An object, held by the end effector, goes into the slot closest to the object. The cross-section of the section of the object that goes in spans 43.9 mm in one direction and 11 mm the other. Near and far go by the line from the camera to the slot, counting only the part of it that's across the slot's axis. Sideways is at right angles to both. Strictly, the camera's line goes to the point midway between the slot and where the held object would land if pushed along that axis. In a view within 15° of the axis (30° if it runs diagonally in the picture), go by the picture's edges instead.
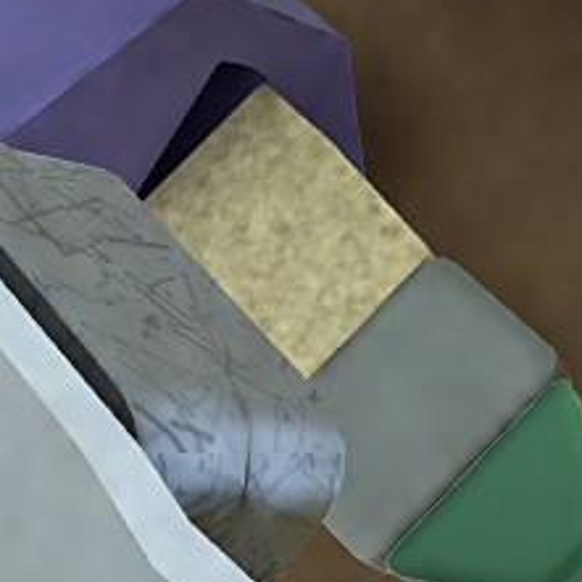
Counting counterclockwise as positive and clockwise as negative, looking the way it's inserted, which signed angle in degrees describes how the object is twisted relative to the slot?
-21°
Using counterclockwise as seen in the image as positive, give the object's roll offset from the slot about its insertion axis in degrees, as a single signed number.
-21
